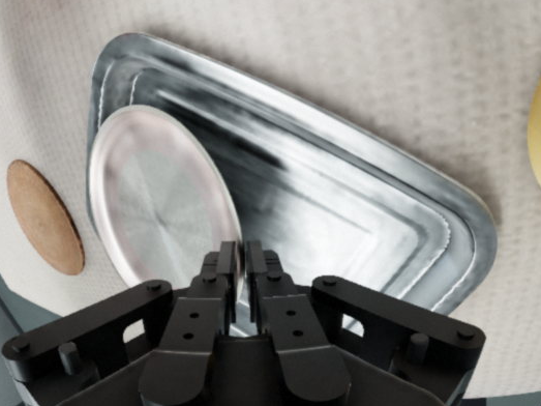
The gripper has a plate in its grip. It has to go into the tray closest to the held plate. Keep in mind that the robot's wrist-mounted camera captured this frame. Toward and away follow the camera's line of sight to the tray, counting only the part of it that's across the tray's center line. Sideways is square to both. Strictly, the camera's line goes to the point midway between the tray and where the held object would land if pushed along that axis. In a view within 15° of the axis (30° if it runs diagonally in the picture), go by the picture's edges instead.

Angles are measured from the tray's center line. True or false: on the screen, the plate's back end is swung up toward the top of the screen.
True
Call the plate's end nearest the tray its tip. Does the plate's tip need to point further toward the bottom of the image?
No
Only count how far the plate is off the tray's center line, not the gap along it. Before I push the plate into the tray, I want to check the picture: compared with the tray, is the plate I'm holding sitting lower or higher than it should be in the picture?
higher
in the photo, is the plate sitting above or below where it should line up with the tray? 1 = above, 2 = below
1
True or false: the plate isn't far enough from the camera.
False
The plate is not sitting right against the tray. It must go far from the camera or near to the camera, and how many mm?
Near to the camera, by 21.6 mm.
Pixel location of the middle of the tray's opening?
(237, 242)
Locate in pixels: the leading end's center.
(159, 221)
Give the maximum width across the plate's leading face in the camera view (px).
176 px
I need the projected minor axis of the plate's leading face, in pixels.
103 px
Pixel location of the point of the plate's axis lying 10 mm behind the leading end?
(147, 226)
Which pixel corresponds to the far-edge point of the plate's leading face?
(132, 257)
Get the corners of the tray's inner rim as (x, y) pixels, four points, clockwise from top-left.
(108, 42), (496, 238), (340, 384), (95, 233)
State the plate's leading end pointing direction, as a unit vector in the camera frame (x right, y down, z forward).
[0.58, -0.23, 0.78]
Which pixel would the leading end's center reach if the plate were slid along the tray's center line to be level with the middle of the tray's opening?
(172, 211)
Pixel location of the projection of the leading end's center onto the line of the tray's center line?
(226, 256)
